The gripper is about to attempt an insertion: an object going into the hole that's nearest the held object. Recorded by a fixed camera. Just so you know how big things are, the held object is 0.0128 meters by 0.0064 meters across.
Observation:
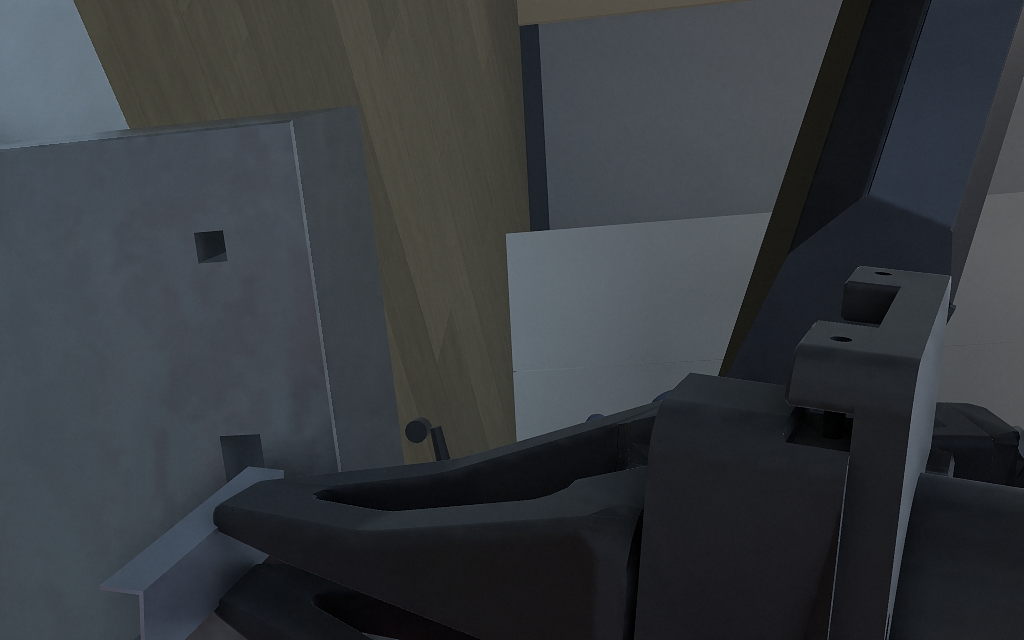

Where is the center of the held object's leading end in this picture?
(266, 503)

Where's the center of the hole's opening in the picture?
(245, 473)

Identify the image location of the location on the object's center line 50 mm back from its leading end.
(126, 629)

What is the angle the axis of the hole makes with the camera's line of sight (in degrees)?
29°

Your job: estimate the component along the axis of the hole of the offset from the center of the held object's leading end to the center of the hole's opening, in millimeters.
4.3 mm

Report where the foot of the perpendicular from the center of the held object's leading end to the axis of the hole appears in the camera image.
(236, 481)

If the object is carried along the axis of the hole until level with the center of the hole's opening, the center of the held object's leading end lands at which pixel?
(275, 495)

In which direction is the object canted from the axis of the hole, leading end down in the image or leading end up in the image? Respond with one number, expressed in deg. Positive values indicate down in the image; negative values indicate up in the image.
0

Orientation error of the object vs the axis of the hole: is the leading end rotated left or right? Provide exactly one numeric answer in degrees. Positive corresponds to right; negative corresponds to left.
+1

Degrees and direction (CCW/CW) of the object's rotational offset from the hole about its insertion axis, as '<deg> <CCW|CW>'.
8 CW

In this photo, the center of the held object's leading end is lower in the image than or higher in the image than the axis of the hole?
lower

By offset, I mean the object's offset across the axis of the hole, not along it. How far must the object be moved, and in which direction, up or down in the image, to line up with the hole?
3.7 mm up

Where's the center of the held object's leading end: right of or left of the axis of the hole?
right

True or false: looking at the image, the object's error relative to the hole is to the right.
True
